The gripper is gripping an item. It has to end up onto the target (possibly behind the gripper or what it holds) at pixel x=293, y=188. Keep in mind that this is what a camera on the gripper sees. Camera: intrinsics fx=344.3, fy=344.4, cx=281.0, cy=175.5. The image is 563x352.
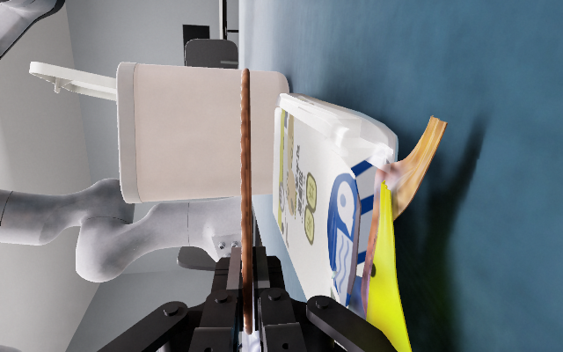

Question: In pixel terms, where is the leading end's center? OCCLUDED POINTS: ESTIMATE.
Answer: (251, 198)
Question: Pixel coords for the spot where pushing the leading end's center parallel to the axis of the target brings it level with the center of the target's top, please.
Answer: (291, 197)
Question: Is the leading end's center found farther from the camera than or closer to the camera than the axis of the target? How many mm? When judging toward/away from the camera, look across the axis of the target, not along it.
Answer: Unclear from this view: somewhere between 4.0 mm farther and 17.0 mm farther. I'd look again from closer, or from another side.
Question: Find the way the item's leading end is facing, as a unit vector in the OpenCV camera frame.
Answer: [1.00, -0.01, 0.09]
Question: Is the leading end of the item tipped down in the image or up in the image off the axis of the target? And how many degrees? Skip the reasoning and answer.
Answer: Down, 1°
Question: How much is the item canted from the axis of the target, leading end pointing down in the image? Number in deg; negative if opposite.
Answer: 1
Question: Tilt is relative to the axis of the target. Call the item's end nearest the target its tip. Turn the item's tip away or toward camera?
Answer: away
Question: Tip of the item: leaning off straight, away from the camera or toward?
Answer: Toward
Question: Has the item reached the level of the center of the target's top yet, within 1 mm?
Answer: No
